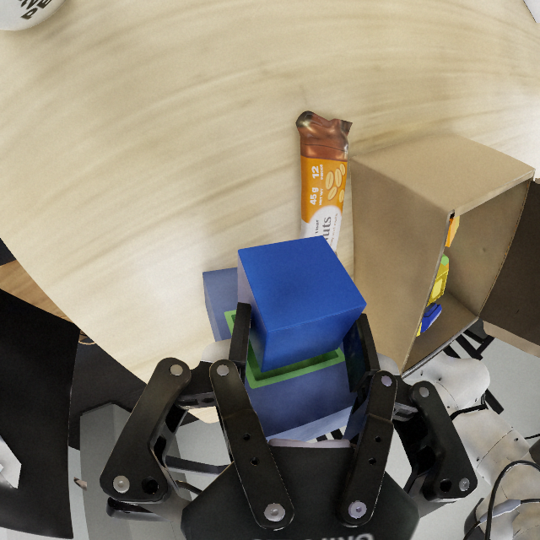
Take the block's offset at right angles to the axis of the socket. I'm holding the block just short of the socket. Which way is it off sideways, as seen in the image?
Right.
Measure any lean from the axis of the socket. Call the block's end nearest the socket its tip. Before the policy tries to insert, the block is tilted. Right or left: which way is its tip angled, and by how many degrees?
Left, 3 degrees
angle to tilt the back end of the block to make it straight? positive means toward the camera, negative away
-13°
